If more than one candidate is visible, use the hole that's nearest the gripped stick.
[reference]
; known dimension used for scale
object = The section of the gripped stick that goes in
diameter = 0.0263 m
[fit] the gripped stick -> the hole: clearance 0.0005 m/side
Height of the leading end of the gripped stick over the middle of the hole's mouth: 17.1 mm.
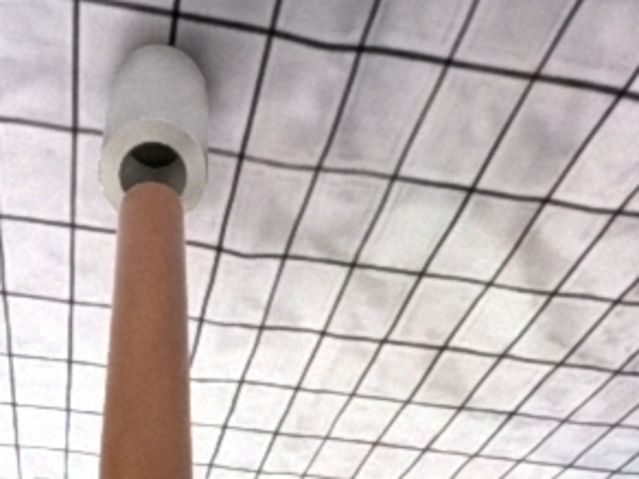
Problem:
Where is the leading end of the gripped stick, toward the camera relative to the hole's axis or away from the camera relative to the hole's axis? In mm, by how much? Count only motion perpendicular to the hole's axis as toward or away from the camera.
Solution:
4 mm away
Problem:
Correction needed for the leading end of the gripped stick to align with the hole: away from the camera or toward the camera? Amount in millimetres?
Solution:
4 mm toward
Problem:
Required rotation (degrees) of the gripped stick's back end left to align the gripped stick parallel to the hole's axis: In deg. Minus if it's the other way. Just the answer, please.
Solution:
1
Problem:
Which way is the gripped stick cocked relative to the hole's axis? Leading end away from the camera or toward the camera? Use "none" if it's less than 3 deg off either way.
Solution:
away
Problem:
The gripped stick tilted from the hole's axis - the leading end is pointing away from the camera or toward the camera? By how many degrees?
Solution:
7 deg away
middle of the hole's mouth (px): [152, 177]
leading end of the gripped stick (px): [151, 214]
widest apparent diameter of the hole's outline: 69 px
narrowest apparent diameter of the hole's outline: 67 px
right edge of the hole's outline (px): [187, 180]
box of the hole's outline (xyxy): [118, 141, 187, 209]
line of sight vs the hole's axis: 32 deg
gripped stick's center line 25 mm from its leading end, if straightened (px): [148, 256]
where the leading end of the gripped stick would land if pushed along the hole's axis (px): [152, 187]
